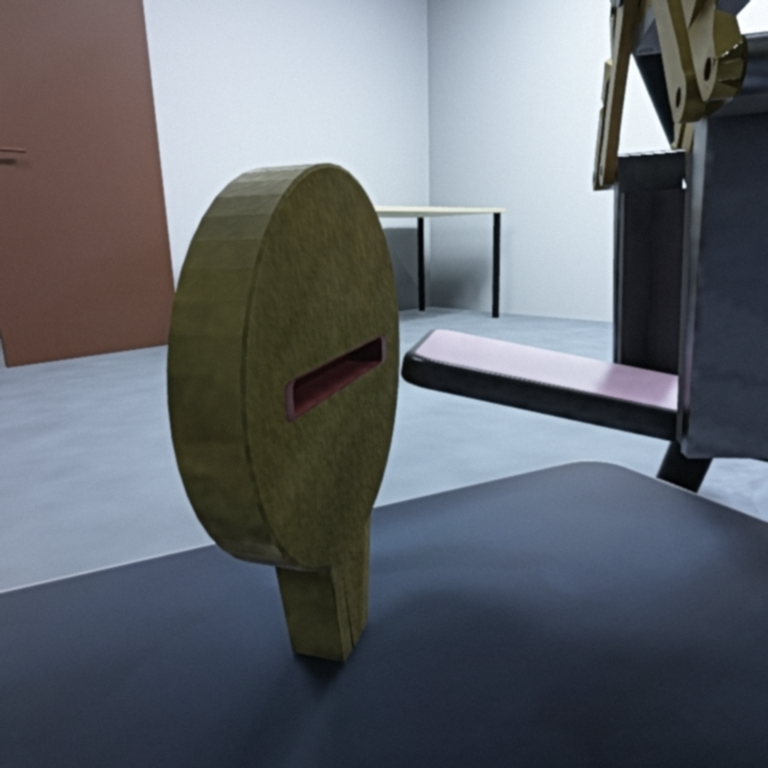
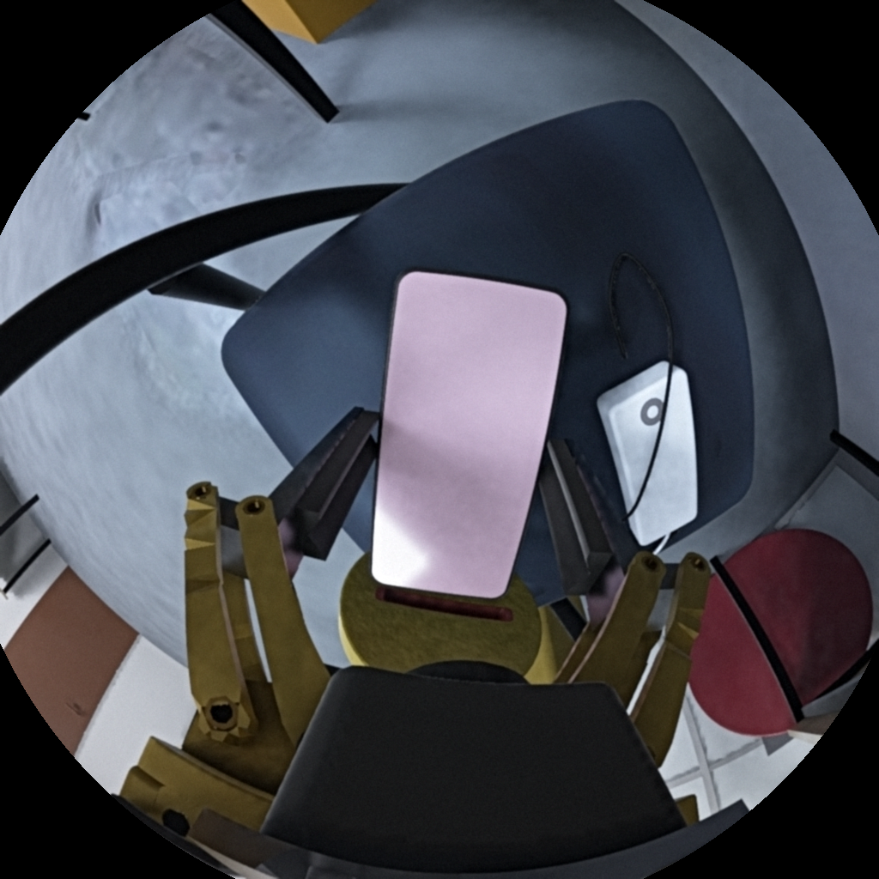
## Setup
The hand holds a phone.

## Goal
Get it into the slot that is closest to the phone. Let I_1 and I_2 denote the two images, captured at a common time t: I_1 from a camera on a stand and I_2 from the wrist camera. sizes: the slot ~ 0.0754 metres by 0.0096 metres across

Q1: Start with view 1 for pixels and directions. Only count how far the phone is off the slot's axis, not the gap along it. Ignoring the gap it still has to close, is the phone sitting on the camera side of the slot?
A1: No

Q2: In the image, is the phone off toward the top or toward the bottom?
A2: Top

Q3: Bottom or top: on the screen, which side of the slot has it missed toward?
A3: top

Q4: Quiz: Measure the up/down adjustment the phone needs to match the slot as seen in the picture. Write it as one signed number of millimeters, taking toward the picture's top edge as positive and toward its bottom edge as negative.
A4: -7.1 mm

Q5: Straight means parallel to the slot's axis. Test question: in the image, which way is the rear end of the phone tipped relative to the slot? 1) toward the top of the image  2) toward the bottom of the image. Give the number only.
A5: 2

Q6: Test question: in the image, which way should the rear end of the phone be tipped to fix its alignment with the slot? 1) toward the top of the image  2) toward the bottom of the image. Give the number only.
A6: 1

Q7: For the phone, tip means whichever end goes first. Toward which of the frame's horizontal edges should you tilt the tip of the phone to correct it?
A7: Toward the bottom edge

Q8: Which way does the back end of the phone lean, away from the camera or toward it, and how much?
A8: Away from the camera, 9 degrees.

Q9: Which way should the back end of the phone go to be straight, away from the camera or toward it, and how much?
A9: Toward the camera, 9 degrees.

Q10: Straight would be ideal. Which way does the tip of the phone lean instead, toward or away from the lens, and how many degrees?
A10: Toward the lens, 9°
